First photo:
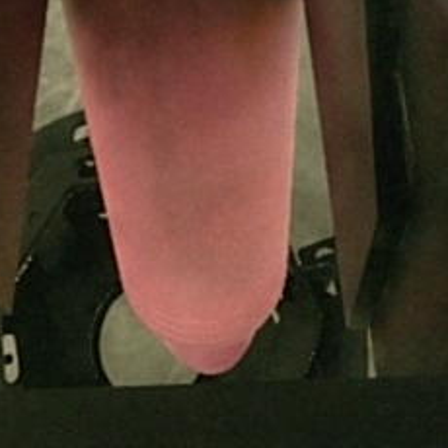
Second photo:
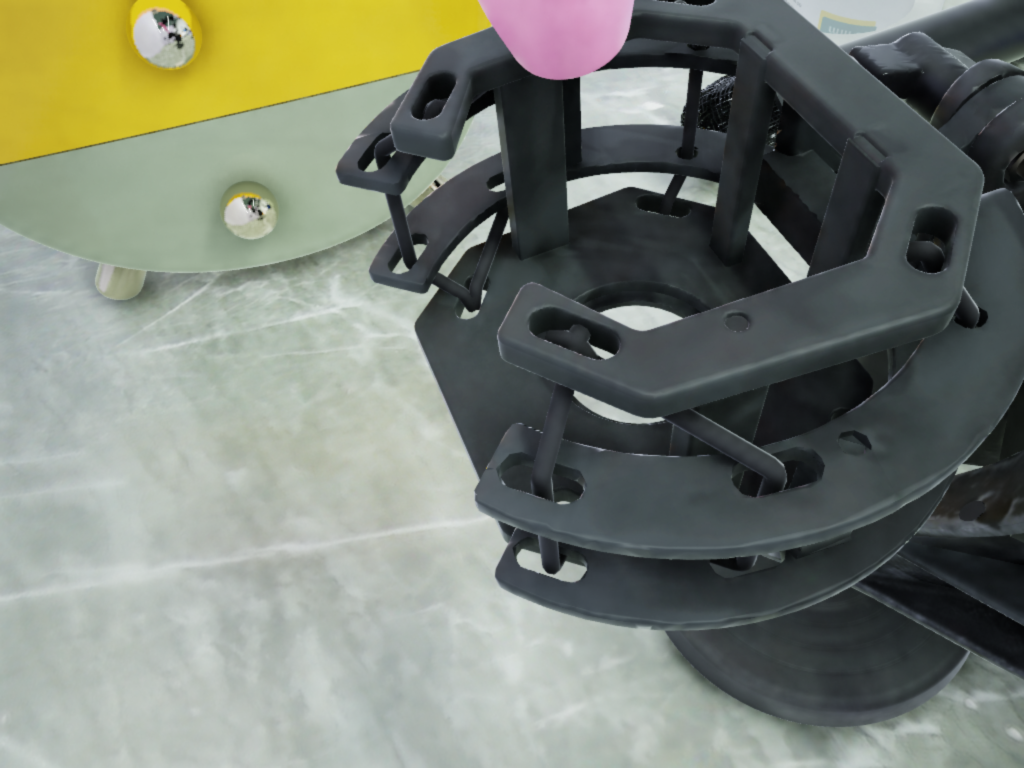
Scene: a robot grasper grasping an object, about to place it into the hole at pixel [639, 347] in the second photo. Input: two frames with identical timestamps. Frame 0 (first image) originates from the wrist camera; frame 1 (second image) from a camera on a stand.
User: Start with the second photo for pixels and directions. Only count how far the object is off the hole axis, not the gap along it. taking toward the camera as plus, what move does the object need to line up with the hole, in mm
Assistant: +13.0 mm

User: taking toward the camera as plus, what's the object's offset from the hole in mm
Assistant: -13.0 mm

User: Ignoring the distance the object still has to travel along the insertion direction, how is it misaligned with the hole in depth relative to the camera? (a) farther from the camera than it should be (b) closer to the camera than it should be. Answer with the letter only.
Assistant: a

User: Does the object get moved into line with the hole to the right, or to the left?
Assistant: right

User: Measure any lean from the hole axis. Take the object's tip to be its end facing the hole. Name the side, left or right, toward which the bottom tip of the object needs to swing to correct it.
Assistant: left

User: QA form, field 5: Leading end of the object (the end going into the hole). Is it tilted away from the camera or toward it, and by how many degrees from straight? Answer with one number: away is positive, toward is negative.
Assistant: 11°

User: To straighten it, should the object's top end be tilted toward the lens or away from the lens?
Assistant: Away from the lens, 11 degrees.

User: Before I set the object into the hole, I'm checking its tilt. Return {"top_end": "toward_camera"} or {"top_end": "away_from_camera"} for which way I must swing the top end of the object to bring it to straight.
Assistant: {"top_end": "away_from_camera"}
